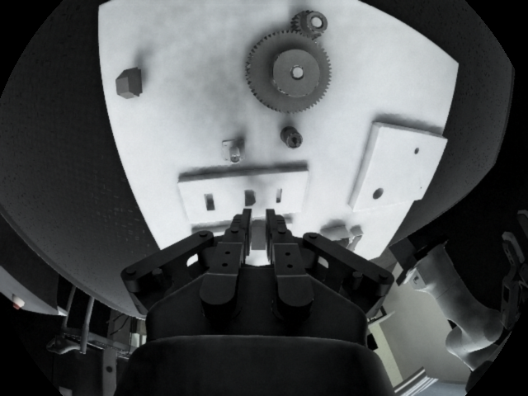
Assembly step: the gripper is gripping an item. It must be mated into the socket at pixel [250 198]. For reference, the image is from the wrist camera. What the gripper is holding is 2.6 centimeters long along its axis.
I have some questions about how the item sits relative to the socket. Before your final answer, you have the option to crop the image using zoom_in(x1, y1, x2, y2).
zoom_in(190, 170, 300, 280)
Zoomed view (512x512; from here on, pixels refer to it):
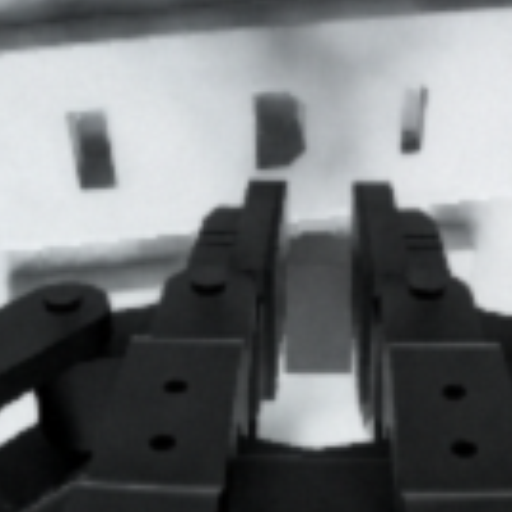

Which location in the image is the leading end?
(319, 271)

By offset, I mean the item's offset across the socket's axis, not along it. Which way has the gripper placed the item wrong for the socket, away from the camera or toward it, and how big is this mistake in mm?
Away from the camera, 26 mm.

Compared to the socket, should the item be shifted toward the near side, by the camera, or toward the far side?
Toward the near side, 26 mm.

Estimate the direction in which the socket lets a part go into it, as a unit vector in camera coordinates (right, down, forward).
[-0.19, -0.61, 0.77]

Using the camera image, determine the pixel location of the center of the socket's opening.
(280, 131)

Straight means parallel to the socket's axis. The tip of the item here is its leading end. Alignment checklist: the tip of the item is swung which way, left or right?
right

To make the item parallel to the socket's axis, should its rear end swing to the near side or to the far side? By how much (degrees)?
28 degrees to the far side

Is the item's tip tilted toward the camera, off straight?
No.

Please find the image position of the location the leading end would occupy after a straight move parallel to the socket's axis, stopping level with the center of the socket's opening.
(307, 221)

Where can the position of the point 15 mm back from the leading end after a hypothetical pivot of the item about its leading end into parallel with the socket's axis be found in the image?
(333, 327)
